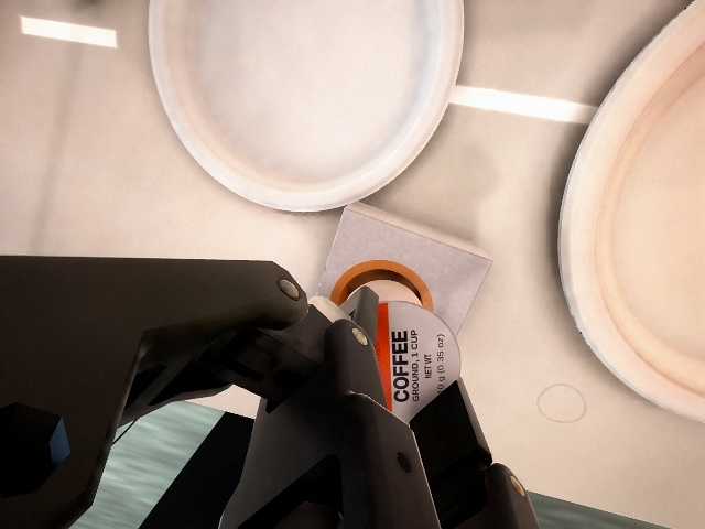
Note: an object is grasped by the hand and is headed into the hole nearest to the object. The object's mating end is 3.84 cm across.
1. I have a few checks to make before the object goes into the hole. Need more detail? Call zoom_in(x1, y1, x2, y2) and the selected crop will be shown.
zoom_in(290, 210, 510, 430)
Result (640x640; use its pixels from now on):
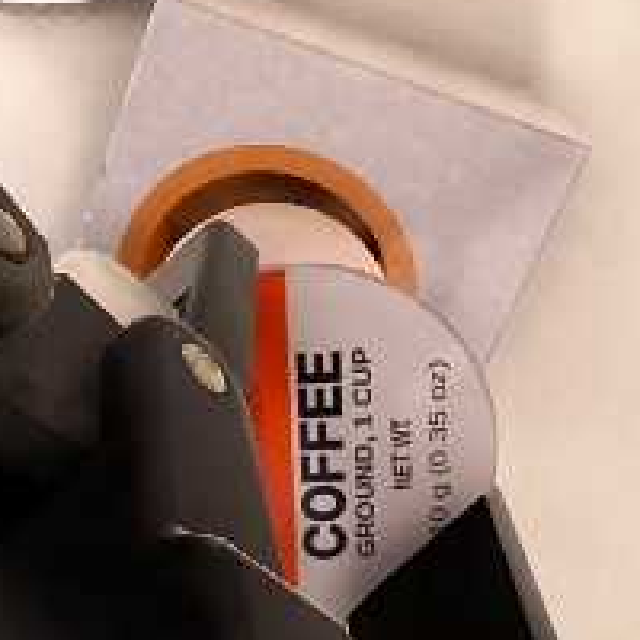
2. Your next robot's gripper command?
Swing the object's back end 7 degrees left and 6 degrees farther from the camera, pivoting on its leading end. Shift the object 1.7 mm left. Then guide it straight in.
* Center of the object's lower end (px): [268, 317]
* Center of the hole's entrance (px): [262, 290]
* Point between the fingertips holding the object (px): [299, 403]
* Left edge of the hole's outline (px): [141, 268]
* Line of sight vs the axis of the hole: 24 degrees
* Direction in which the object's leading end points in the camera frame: [0.02, -0.19, 0.98]
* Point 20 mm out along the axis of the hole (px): [253, 343]
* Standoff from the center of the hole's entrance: 10.9 mm
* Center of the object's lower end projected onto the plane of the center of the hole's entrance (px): [273, 290]
